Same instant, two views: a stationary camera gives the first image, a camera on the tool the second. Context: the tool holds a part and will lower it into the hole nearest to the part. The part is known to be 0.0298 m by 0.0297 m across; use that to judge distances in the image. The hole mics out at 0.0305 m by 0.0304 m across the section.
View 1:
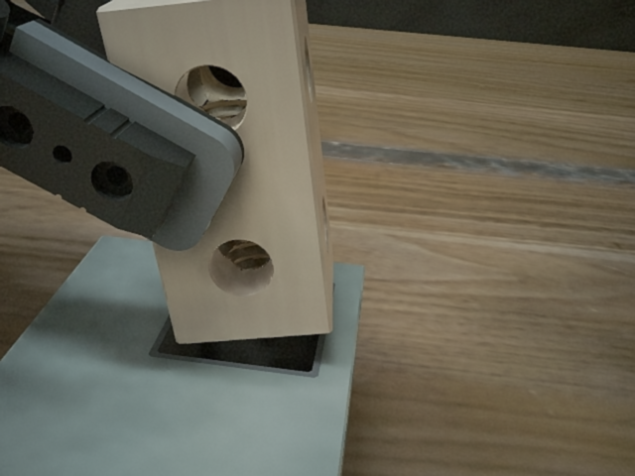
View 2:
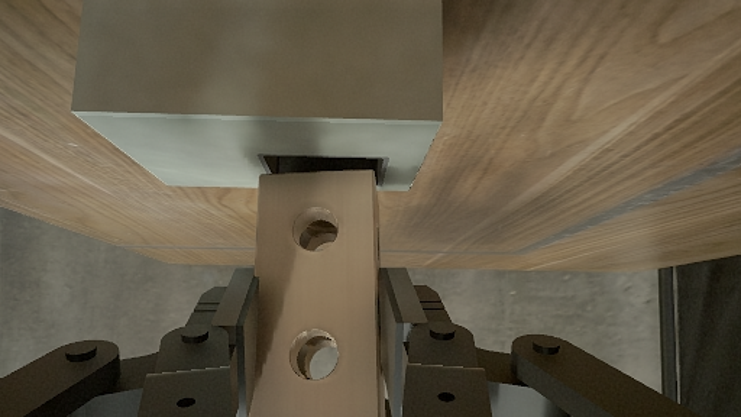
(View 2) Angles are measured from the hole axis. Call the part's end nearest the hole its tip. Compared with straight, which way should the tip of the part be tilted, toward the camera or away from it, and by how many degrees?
Toward the camera, 10°

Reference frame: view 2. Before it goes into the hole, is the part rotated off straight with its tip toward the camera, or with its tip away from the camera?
It's rotated with its tip away from the camera.

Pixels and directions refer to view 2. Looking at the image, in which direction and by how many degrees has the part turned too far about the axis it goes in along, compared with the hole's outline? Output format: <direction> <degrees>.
counterclockwise 6

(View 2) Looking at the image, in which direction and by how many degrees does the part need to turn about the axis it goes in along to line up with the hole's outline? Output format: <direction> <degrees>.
clockwise 6

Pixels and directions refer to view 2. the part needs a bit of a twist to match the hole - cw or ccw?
cw

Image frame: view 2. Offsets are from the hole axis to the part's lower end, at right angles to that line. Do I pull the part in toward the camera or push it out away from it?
Pull it in toward the camera, 2.5 mm.

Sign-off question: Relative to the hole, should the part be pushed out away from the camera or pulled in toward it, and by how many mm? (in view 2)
In toward the camera, 2.5 mm

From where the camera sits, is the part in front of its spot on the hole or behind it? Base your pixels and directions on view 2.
behind

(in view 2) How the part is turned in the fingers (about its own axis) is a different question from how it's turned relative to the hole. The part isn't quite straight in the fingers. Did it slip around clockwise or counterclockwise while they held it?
It slipped around counterclockwise, 8 degrees.

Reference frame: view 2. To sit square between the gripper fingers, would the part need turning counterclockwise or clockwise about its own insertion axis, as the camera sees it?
Clockwise

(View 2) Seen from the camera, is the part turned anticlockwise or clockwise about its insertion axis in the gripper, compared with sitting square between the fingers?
Anticlockwise
